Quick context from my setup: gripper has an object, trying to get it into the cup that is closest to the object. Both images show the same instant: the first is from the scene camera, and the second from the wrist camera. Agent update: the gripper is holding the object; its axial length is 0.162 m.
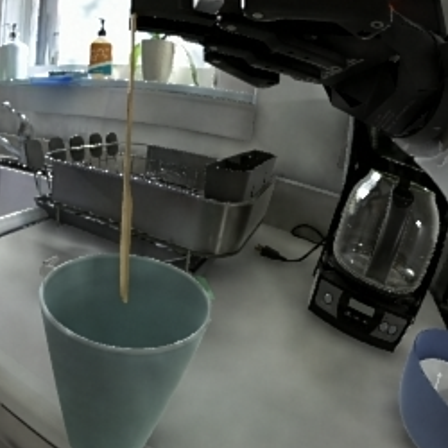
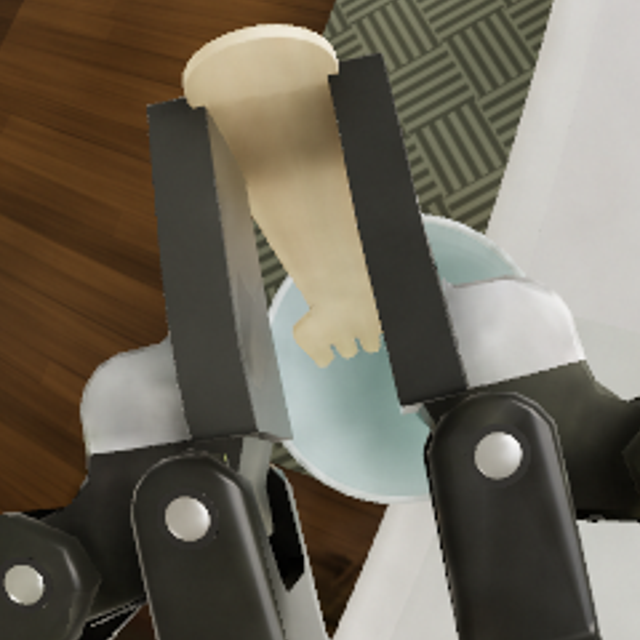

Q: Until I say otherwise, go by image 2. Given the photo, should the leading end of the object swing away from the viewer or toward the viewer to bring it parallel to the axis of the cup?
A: Toward
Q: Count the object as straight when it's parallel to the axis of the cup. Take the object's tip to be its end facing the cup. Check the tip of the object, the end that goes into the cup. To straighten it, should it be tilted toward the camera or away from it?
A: Toward the camera
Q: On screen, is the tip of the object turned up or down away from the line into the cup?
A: down
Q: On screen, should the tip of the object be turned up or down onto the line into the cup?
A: up
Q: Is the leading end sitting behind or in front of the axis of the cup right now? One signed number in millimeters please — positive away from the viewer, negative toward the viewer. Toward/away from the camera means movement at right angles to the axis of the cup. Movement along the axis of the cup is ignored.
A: +8.7
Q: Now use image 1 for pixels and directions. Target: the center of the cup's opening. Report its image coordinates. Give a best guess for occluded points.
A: [127, 292]
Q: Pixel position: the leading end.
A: [123, 293]
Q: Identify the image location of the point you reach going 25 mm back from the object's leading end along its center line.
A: [126, 241]
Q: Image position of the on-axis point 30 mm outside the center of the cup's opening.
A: [133, 237]
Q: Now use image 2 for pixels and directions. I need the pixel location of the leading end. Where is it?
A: [361, 354]
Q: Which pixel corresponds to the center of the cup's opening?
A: [396, 356]
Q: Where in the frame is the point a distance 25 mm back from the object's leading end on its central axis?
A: [355, 336]
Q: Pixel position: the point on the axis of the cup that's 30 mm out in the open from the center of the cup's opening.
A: [368, 345]
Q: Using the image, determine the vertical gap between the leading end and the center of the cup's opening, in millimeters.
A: 4.6
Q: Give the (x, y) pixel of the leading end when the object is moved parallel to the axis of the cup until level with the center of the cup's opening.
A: [366, 355]
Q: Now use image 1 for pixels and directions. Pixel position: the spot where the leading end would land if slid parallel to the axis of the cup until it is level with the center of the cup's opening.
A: [122, 301]
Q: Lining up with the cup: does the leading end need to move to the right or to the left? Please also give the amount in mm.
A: 1.8 mm right
